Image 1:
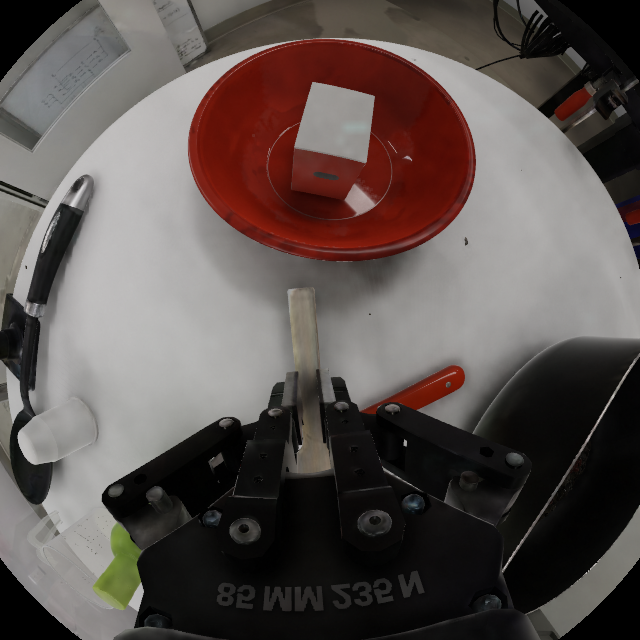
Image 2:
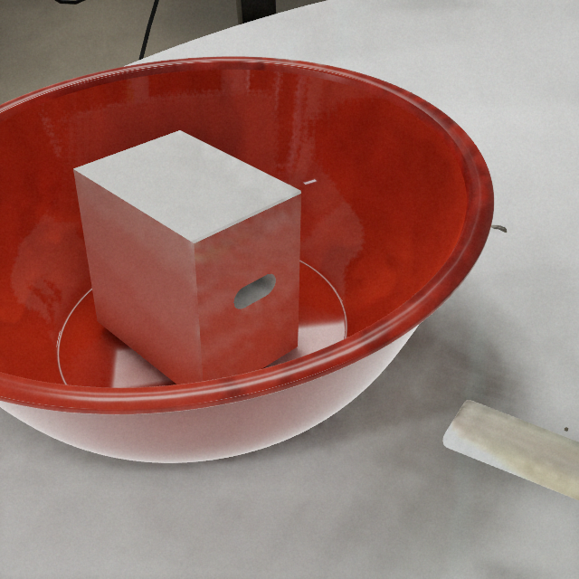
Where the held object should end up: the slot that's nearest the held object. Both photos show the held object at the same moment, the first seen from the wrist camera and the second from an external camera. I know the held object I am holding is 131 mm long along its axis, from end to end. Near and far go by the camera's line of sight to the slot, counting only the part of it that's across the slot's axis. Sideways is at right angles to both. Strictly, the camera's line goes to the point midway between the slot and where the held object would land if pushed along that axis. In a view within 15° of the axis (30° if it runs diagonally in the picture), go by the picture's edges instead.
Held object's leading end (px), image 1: [300, 288]
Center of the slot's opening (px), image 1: [326, 176]
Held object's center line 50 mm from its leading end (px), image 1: [309, 384]
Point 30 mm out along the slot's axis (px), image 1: [317, 224]
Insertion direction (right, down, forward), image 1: [0.16, -0.99, -0.02]
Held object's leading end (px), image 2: [453, 421]
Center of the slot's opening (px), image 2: [255, 291]
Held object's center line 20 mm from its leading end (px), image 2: [546, 457]
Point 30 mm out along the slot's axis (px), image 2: [339, 344]
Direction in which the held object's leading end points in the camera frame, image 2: [-0.85, -0.30, 0.42]
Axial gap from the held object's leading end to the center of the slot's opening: 66 mm
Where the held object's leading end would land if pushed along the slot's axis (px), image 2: [247, 290]
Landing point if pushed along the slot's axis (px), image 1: [321, 173]

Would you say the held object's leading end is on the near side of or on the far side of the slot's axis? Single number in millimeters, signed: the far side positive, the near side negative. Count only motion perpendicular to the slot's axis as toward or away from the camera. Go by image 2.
-3

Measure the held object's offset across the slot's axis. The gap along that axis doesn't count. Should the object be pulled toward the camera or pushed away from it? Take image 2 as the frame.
pushed

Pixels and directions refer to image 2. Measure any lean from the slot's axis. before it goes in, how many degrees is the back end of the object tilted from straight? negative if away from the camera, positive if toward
-9°

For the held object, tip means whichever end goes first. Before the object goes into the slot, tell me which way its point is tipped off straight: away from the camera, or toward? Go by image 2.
Toward
